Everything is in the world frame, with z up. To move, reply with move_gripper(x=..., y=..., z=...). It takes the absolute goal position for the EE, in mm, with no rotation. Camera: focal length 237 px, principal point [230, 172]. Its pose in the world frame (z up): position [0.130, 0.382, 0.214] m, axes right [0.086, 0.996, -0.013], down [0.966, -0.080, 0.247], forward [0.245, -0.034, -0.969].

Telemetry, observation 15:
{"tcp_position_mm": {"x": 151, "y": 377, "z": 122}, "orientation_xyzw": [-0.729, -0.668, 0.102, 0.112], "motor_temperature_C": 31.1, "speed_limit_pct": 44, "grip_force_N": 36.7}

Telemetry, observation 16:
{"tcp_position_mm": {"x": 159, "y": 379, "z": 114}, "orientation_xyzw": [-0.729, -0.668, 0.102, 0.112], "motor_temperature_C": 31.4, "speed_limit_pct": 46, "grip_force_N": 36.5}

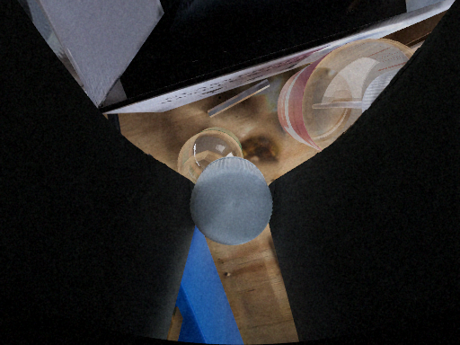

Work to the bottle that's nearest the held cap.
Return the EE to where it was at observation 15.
move_gripper(x=151, y=377, z=122)
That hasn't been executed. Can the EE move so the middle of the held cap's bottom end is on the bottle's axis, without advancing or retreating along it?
move_gripper(x=157, y=365, z=114)
